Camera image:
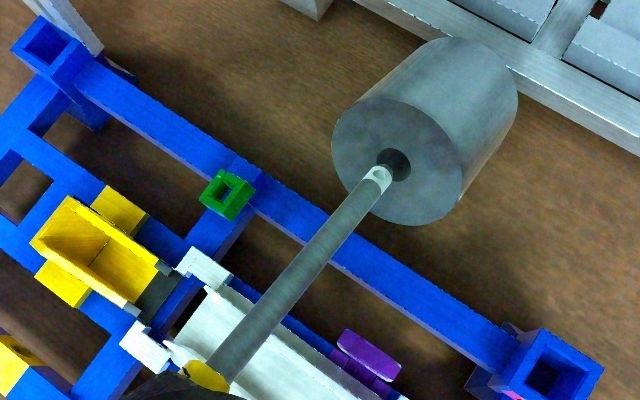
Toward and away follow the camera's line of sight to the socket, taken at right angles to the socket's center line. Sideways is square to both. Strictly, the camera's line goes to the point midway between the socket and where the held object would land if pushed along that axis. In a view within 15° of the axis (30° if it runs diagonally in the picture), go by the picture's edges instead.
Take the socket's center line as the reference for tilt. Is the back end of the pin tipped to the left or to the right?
right
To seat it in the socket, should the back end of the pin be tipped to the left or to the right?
left
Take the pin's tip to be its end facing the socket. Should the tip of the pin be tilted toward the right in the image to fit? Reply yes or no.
yes
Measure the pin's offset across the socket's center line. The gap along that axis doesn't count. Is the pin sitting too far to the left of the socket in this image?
Yes
